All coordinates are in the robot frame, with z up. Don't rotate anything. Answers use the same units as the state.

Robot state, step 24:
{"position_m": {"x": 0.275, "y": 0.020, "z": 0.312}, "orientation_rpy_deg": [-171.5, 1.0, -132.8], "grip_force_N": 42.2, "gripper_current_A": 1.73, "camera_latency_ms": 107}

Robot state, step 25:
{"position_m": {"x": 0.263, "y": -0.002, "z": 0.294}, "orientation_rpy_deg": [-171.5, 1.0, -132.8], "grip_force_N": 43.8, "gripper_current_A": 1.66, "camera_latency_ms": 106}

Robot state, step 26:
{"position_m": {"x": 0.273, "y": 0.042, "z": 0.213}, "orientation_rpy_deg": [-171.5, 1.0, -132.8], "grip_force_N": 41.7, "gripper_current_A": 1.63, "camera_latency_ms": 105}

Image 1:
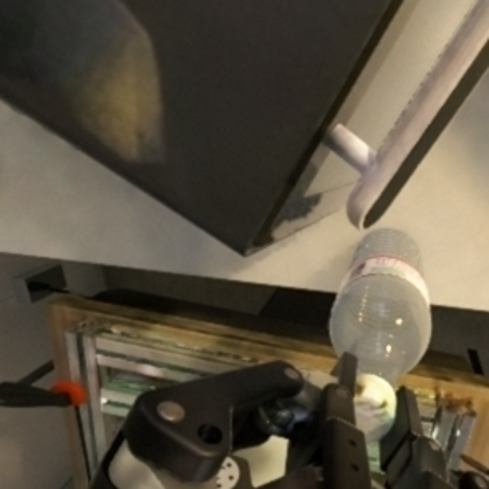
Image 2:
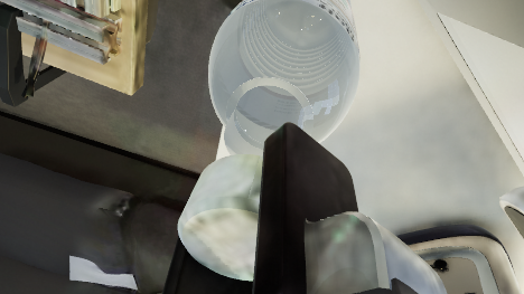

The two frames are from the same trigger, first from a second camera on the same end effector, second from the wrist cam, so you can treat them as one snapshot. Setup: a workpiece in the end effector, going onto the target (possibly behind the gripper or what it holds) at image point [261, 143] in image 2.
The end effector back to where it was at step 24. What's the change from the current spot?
{"x": 0.002, "y": -0.022, "z": 0.099}

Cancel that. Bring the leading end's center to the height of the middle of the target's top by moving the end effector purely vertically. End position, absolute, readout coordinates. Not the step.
{"x": 0.273, "y": 0.042, "z": 0.187}

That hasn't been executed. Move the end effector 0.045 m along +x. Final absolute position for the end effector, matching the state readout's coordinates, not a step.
{"x": 0.318, "y": 0.042, "z": 0.213}
